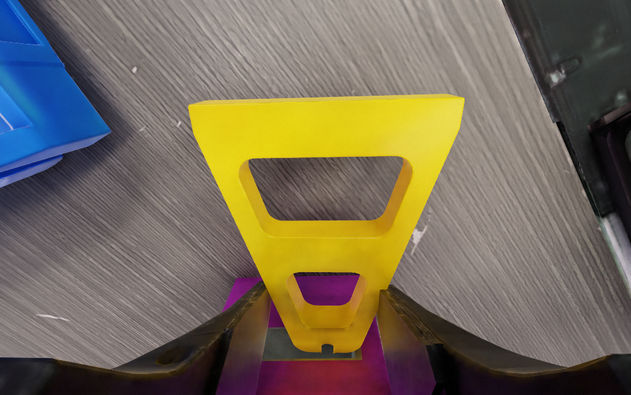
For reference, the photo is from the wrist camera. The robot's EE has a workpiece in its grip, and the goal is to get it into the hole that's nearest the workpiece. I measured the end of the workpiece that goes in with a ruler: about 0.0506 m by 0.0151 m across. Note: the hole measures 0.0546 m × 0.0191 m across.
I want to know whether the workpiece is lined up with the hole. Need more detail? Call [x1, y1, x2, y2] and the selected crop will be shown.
[170, 15, 550, 395]
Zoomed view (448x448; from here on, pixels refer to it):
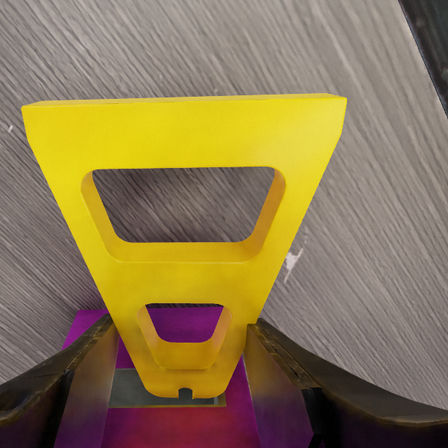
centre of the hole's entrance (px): (157, 386)
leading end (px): (185, 384)
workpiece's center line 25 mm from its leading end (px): (184, 343)
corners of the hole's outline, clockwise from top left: (103, 370), (214, 368), (218, 404), (94, 405)
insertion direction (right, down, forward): [0.05, 0.92, 0.39]
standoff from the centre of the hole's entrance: 1.8 mm
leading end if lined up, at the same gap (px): (157, 383)
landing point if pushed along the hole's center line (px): (185, 387)

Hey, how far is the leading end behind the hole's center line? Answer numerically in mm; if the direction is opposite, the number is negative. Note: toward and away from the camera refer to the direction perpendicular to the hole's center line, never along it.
-1.6

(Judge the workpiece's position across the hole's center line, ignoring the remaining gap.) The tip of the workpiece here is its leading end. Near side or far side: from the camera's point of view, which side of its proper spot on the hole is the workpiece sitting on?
Near side

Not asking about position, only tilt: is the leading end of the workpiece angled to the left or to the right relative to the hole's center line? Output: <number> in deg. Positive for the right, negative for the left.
-0.9

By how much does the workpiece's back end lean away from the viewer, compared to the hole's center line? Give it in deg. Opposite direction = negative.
-1.3

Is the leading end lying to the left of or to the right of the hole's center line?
right

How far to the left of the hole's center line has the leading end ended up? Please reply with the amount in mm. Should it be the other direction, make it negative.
-13.0
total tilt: 1.6°
